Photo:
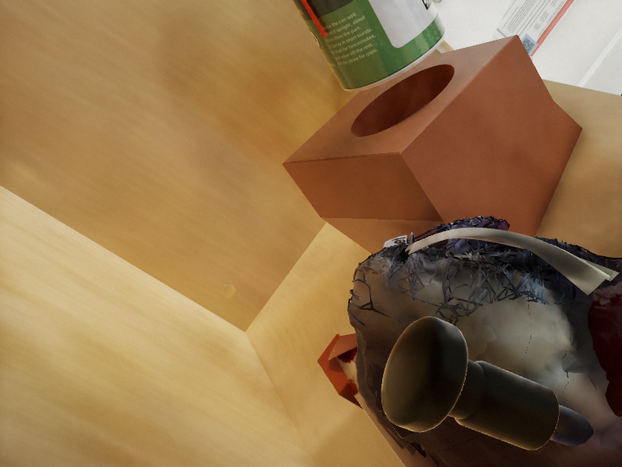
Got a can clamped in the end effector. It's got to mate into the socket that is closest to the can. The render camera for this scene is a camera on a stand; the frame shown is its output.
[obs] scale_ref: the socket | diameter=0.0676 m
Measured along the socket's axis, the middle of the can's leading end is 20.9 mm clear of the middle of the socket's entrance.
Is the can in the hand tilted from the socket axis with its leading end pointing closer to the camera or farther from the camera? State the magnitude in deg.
1° farther

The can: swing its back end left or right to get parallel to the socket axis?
left

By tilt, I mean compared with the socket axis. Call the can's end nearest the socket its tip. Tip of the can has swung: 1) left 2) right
1

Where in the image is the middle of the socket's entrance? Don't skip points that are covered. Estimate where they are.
(401, 99)

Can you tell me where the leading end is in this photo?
(394, 61)

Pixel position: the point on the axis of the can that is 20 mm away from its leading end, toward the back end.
(377, 29)

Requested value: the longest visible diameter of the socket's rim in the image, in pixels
121

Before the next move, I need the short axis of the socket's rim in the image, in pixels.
35

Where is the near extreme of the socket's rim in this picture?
(410, 116)

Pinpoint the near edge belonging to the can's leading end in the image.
(403, 74)

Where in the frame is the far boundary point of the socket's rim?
(393, 85)

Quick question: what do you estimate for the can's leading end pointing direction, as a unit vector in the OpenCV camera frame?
[0.50, 0.77, 0.39]

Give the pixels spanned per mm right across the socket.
1.8

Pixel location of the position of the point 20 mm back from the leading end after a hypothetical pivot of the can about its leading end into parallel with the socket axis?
(375, 30)

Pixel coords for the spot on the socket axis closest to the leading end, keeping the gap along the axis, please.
(382, 69)

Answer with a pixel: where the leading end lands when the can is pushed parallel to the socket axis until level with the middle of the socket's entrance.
(413, 91)
